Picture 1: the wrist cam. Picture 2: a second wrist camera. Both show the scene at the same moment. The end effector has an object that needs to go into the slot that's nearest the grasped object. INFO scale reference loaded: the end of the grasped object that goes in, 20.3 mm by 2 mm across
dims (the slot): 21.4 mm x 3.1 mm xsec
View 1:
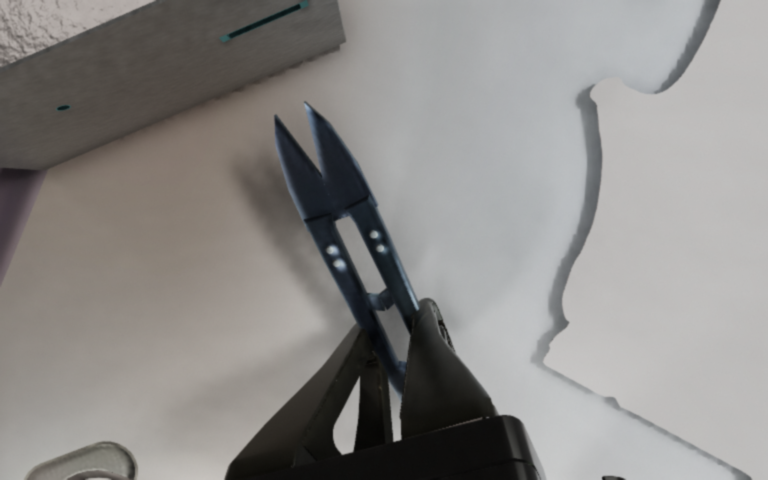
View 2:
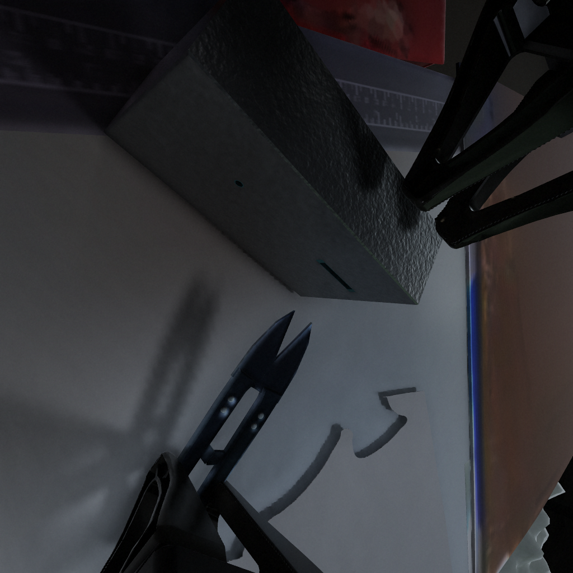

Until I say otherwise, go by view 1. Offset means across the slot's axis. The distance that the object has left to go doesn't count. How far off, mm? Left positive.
2.9 mm
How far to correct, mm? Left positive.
-2.9 mm
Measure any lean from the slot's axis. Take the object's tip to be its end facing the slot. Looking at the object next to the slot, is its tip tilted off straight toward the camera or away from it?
Its tip is tilted off toward the camera.
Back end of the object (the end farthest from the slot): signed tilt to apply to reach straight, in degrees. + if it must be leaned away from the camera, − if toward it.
-14°
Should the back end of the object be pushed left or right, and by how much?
Left, 3°
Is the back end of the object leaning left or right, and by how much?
Right, 3°
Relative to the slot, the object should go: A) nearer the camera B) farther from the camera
A
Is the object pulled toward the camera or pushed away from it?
pushed
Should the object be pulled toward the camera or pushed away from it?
pulled
